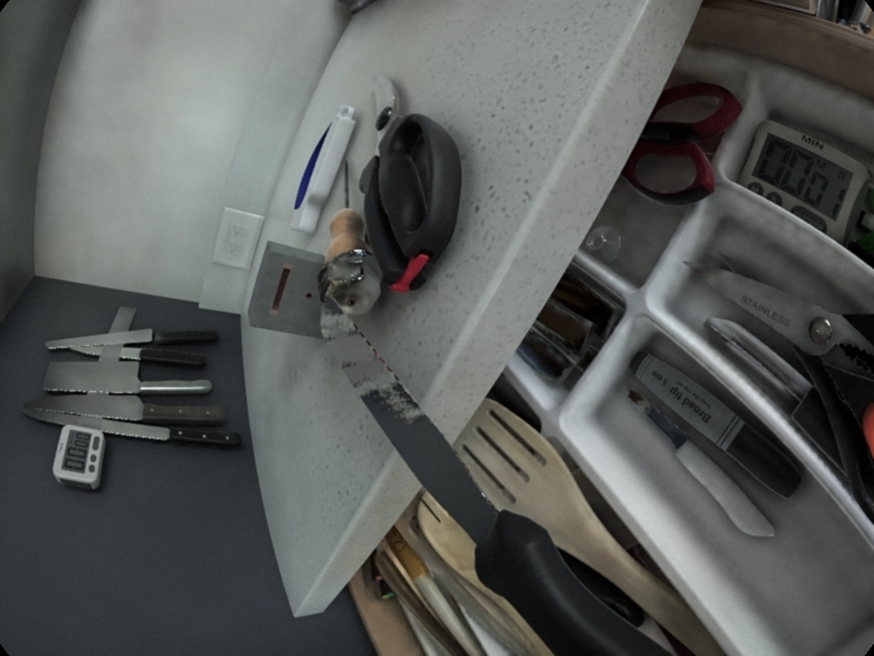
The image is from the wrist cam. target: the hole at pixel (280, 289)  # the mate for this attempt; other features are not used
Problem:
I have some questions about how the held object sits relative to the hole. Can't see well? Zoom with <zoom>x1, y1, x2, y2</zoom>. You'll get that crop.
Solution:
<zoom>190, 210, 430, 450</zoom>
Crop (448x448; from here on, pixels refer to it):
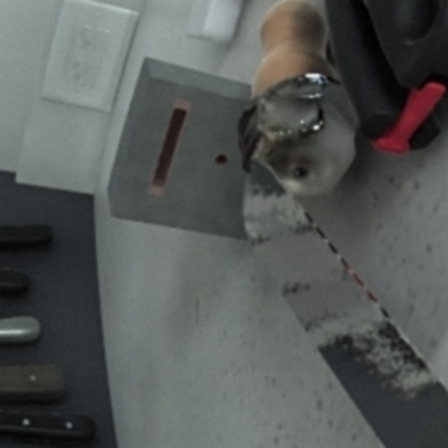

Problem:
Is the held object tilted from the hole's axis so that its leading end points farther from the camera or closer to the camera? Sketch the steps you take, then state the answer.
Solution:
Leading end at (246, 187)
50 mm back along its center line: (314, 284)
If it were straight, that would be at (294, 273)
The difference has a component of 19.8 px farther from the camera
At about 3.16 px/mm, that's 19.8 / 3.16 = 6.3 mm
Its rear end leans asin(6.3 / 50) = 7° that way, so its leading end points closer to the camera
Answer: closer

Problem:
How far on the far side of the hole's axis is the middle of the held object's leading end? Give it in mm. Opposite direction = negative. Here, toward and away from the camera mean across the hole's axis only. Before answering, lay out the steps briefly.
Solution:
Leading end at (246, 187), hole at (168, 148)
Gap along the axis ≈ 59.5 mm
Pushed straight in, it lands at (210, 119)
Its miss has a component of 8.7 px closer to the camera
Scale that way ≈ 2.41 px/mm
Offset = 8.7 / 2.41 = 3.6 mm
Answer: -3.6

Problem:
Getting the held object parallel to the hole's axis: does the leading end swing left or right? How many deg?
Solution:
right, 4 deg

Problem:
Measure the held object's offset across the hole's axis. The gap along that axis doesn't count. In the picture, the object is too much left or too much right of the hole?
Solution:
Too much right

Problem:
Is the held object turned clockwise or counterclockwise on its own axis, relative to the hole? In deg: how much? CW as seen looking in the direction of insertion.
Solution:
counterclockwise, 12 deg

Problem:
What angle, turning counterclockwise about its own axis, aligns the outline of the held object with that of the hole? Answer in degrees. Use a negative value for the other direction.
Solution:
-12
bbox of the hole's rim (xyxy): [151, 107, 187, 188]
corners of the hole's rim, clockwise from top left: (174, 107), (187, 110), (163, 188), (151, 185)
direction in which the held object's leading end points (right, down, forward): [-0.56, -0.53, 0.63]
